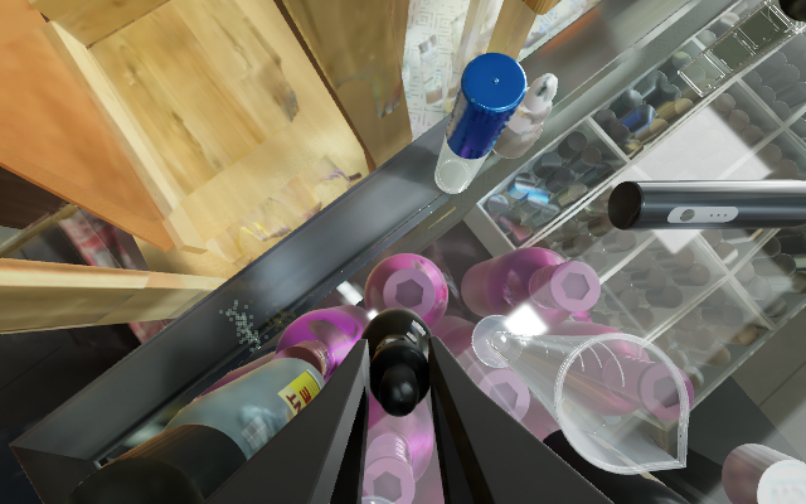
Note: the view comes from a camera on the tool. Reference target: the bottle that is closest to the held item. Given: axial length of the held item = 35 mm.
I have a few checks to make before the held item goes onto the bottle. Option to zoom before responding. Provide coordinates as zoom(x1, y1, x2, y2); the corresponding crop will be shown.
zoom(360, 300, 490, 430)
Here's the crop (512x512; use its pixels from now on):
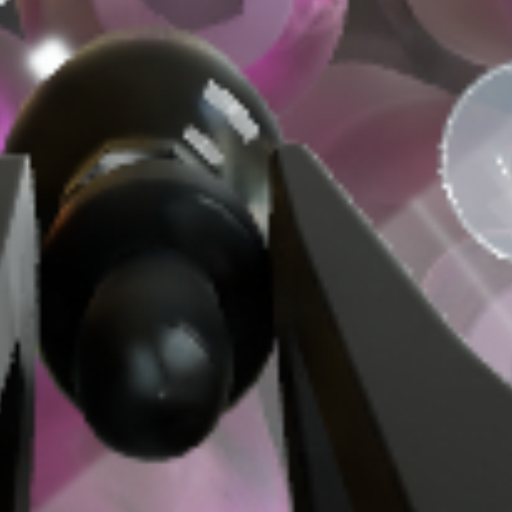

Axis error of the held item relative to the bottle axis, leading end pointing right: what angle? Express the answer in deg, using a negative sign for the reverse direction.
0

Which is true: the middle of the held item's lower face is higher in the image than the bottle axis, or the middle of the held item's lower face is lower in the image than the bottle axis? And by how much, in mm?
lower, 3.2 mm

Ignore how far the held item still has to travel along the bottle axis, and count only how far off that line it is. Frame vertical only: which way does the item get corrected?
Toward the top

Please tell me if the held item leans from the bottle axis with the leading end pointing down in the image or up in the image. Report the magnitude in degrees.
0°
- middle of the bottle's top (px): (141, 235)
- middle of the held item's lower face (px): (155, 273)
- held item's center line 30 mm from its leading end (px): (152, 375)
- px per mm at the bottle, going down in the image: 10.5

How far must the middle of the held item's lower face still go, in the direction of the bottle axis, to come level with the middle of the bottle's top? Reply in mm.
Can't tell exactly when looking along the axis: roughly 0 to 7 mm. A look from the side would settle it.
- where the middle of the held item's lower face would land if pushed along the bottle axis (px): (156, 268)
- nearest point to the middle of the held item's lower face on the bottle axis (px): (140, 239)
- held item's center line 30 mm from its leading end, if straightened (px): (154, 372)
